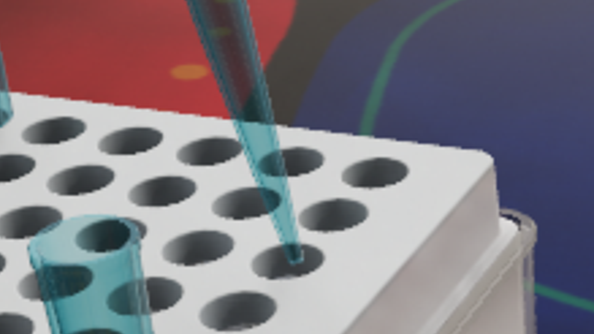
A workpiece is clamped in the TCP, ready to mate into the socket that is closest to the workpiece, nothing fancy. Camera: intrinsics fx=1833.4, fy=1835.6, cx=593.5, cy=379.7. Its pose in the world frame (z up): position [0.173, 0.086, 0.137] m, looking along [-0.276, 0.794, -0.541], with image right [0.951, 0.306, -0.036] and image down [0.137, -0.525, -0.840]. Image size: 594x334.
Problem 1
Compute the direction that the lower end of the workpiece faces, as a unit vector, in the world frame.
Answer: [0.23, -0.11, -0.97]
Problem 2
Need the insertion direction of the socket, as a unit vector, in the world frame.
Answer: [0.00, 0.00, -1.00]
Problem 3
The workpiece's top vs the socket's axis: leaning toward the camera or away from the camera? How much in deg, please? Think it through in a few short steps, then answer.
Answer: If it were straight, the workpiece would be seen about 62° from end-on
It's seen about 74° from end-on
Its top leans 74 - 62 = 12° away from the camera, so its lower end points toward the camera
Answer: 12 degrees away
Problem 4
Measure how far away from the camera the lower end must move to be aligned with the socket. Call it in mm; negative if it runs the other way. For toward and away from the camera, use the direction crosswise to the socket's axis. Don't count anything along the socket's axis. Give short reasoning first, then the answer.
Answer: Lower end at (296, 261), socket at (287, 260)
Gap along the axis ≈ 0.9 mm
Pushed straight in, it lands at (297, 269)
Its miss has a component of 10.2 px toward the camera
Scale that way ≈ 4.64 px/mm
Offset = 10.2 / 4.64 = 2.2 mm
Answer: 2.2
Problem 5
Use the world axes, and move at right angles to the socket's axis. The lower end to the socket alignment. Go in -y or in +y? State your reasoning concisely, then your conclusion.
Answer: Move right ≈ -0.9 mm, along [0.87, 0.49, 0.00]
Move away from the camera ≈ 2.2 mm, along [-0.49, 0.87, 0.00]
y: -0.9 × 0.49 + 2.2 × 0.87 = 1.5 mm
Answer: +y
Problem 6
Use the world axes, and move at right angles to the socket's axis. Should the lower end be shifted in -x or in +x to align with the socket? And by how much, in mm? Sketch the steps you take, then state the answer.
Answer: Move right ≈ -0.9 mm, along [0.87, 0.49, 0.00]
Move away from the camera ≈ 2.2 mm, along [-0.49, 0.87, 0.00]
x: -0.9 × 0.87 + 2.2 × -0.49 = -1.9 mm
Answer: 1.9 mm -x
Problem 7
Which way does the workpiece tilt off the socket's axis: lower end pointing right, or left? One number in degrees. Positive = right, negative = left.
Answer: 9
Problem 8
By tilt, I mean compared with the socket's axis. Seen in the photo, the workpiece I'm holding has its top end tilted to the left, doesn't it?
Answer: Yes
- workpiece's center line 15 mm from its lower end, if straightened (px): (277, 127)
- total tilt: 15 degrees
